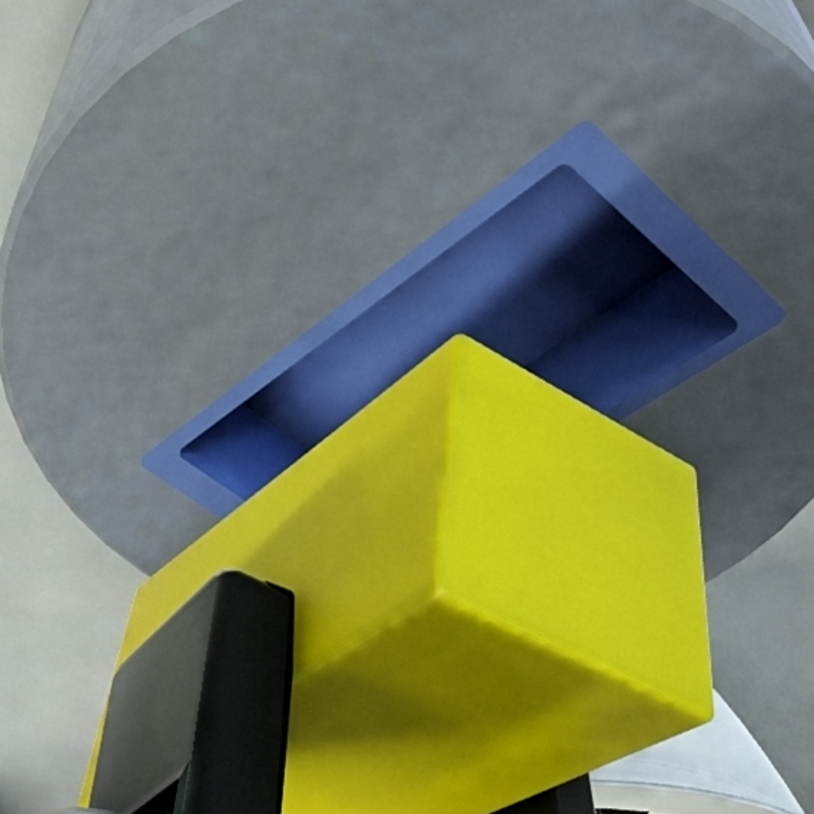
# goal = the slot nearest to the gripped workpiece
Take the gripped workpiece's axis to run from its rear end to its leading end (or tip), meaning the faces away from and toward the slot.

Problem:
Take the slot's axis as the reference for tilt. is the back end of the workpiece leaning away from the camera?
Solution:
yes

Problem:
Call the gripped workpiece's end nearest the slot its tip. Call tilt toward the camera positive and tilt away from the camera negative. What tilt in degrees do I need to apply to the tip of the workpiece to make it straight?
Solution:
-5°

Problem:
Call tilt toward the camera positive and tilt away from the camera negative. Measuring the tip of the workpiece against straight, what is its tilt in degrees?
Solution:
+5°

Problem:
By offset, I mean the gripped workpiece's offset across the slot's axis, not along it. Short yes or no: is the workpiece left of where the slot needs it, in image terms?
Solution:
Yes

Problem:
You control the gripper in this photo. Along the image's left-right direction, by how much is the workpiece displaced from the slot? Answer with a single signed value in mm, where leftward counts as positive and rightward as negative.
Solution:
+7.2 mm

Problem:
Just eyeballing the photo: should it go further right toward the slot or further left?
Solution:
It should go further right.

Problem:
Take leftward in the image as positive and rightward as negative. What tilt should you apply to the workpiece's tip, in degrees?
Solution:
6°

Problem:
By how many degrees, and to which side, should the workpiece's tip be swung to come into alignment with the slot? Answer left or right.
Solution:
6 degrees, left

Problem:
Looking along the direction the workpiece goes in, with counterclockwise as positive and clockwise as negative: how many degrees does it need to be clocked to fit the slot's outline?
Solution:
-9°
